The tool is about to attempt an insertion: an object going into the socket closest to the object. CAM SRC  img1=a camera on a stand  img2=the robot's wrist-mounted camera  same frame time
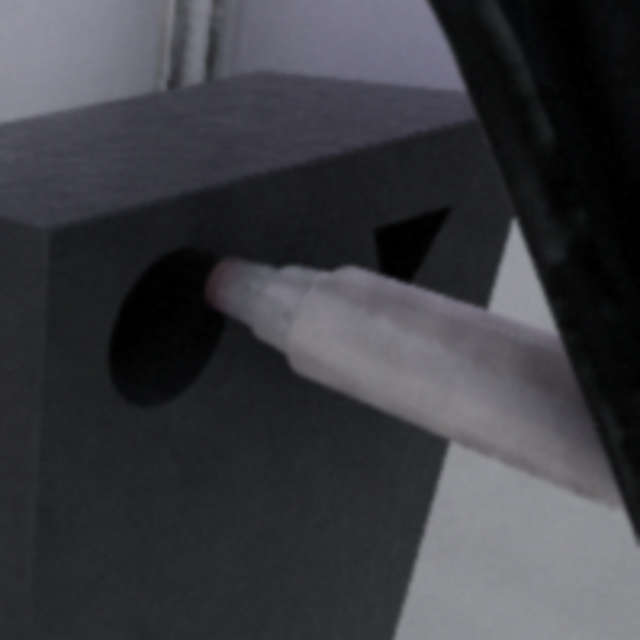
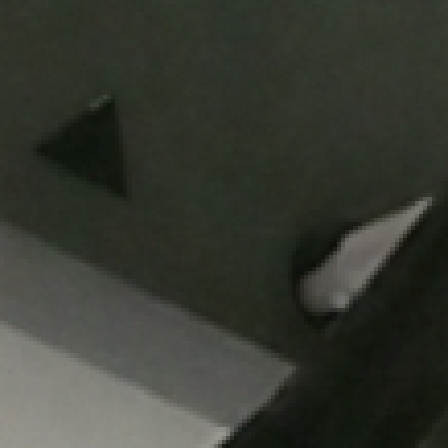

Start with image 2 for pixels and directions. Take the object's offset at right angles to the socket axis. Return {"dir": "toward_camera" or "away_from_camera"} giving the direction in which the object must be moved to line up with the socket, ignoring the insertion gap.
{"dir": "away_from_camera"}
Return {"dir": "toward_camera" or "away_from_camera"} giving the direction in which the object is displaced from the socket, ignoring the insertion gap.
{"dir": "toward_camera"}
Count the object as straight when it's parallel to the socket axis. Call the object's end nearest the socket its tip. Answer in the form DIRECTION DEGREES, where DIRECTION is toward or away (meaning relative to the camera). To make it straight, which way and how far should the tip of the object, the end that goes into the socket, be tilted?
away 3
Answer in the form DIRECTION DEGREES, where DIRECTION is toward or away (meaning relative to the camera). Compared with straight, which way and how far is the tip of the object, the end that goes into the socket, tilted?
toward 3
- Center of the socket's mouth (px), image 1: (169, 330)
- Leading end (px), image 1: (215, 278)
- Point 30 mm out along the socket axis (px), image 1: (474, 436)
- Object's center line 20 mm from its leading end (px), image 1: (403, 351)
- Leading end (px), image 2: (311, 296)
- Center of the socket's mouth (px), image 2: (345, 280)
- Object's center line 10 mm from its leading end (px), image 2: (358, 277)
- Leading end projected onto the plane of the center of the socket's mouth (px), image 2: (306, 297)
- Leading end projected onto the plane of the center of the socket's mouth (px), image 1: (206, 276)
